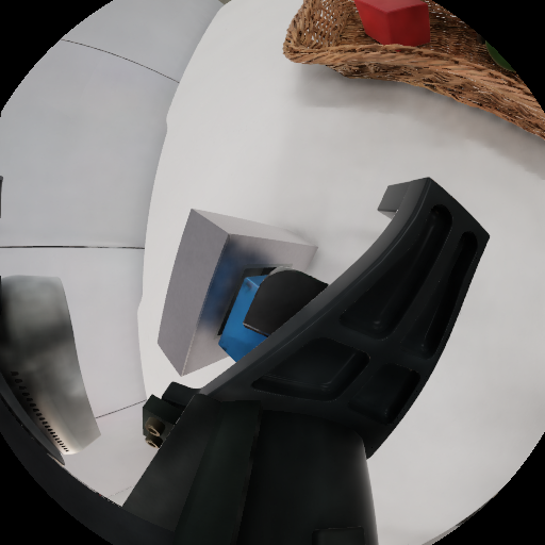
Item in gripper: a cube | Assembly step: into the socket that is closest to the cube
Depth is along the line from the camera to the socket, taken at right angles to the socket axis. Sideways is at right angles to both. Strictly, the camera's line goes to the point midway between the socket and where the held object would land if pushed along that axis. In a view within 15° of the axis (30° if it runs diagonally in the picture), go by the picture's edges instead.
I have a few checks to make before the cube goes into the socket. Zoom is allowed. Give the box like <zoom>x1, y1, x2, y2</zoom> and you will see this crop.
<zoom>190, 230, 340, 380</zoom>
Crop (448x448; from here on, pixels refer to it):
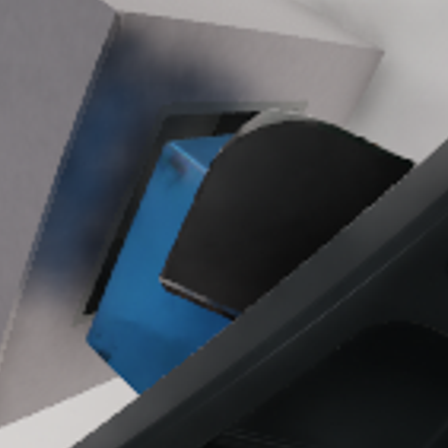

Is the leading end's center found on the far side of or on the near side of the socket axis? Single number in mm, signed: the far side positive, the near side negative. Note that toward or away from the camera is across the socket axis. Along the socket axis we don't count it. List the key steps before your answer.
Leading end at (198, 228), socket at (197, 207)
Gap along the axis ≈ 5.3 mm
Pushed straight in, it lands at (181, 214)
Its miss has a component of 7.8 px to the near side
Scale that way ≈ 1.97 px/mm
Offset = 7.8 / 1.97 = 4.0 mm
So: -4.0

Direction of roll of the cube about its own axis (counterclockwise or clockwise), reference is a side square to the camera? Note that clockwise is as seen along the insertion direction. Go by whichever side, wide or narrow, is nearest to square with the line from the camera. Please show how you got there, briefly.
Across its leading end, its midline runs from (160, 311) to (243, 131)
Square to the camera, that would run from (127, 314) to (269, 142)
So it's rolled about 32° counterclockwise
So: counterclockwise
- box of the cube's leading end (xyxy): [82, 125, 302, 341]
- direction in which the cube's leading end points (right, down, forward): [-0.73, -0.51, 0.46]
